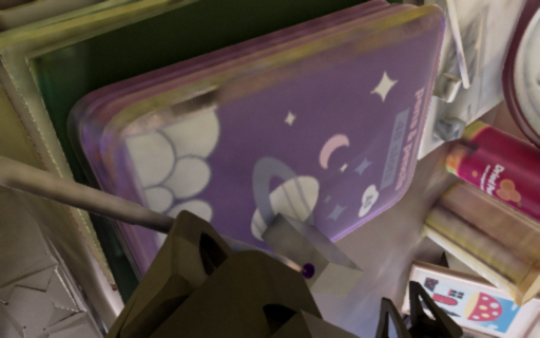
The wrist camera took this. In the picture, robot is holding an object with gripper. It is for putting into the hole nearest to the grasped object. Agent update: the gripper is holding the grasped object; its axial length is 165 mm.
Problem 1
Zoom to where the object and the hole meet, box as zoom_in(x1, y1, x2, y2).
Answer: zoom_in(270, 210, 380, 320)
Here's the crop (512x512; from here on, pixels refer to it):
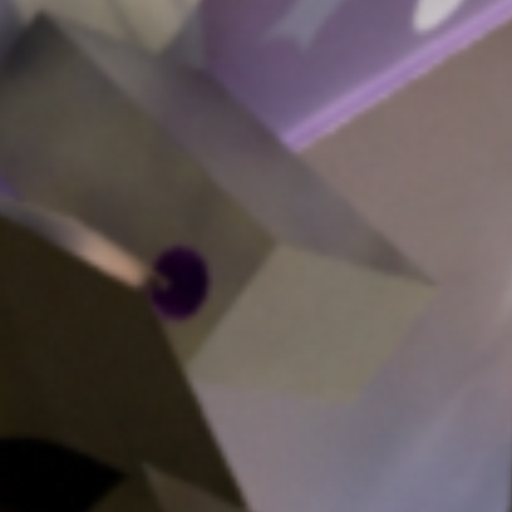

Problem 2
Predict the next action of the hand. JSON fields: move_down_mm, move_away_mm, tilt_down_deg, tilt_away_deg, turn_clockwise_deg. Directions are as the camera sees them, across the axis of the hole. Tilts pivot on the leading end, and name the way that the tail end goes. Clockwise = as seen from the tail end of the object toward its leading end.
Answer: {"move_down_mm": -0.4, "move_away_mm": 0.2, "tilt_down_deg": 3, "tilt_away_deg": -1, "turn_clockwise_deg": 0}

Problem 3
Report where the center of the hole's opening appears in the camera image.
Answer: (178, 282)

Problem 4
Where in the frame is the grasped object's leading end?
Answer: (166, 283)

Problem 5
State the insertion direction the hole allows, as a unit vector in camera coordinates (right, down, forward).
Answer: [0.61, 0.31, 0.73]

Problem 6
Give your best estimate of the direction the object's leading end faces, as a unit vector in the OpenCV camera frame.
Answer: [0.61, 0.36, 0.71]

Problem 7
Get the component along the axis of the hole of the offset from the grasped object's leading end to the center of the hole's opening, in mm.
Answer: 3 mm

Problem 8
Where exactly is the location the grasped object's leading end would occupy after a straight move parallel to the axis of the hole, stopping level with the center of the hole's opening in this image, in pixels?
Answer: (179, 286)

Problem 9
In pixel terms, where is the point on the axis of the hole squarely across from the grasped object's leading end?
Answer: (165, 279)
